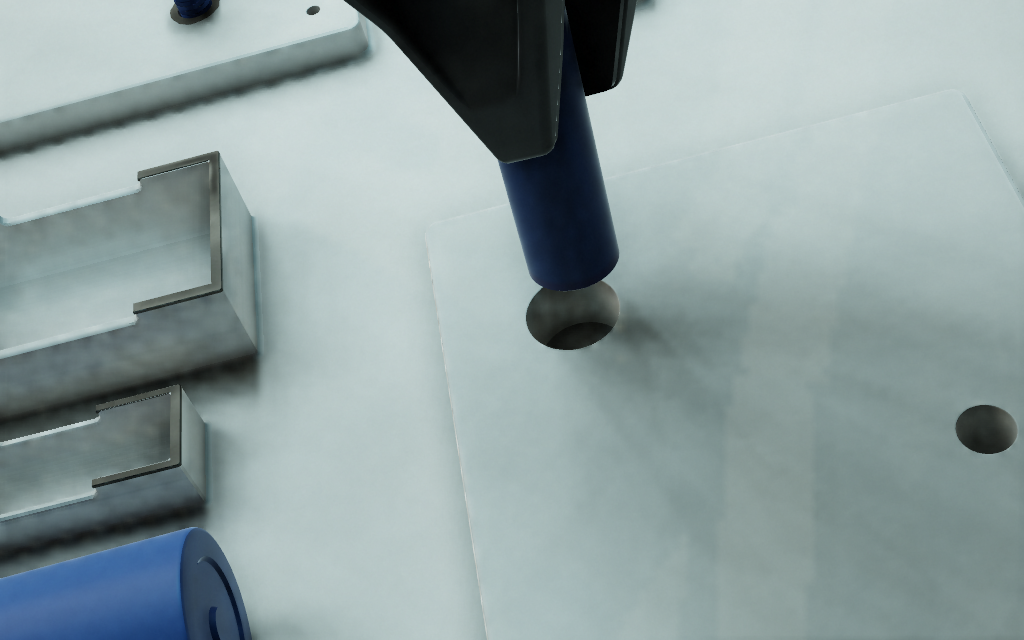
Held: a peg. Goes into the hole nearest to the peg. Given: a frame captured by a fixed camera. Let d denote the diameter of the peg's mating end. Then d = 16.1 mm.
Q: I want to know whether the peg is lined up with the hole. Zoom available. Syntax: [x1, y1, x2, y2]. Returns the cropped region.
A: [450, 100, 770, 420]
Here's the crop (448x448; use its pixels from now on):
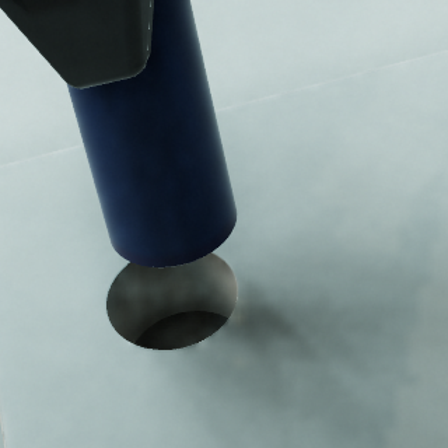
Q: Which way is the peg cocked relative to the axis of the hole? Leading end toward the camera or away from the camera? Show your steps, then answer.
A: If it were straight, the peg would be seen about 42° from end-on
It's seen about 51° from end-on
Its tail end leans 51 - 42 = 9° away from the camera, so its leading end points toward the camera
=> toward
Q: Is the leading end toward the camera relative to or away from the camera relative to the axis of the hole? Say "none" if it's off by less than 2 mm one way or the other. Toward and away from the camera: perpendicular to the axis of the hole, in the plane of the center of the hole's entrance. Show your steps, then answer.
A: Leading end at (173, 226), hole at (171, 296)
Gap along the axis ≈ 11.1 mm
Pushed straight in, it lands at (188, 282)
Its miss has a component of 8.6 px away from the camera
Scale that way ≈ 5.98 px/mm
Offset = 8.6 / 5.98 = 1.4 mm
=> none
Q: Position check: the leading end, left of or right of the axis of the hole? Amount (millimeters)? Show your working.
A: Leading end at (173, 226), hole at (171, 296)
Gap along the axis ≈ 11.1 mm
Pushed straight in, it lands at (188, 282)
Its miss has a component of 19.6 px right
Scale that way ≈ 7.85 px/mm
Offset = 19.6 / 7.85 = 2.5 mm
=> right, 2.5 mm
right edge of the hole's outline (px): (236, 279)
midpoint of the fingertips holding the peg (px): (162, 27)
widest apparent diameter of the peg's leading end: 130 px
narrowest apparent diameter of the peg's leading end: 82 px
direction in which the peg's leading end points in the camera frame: [0.22, 0.72, 0.65]
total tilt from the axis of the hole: 9°
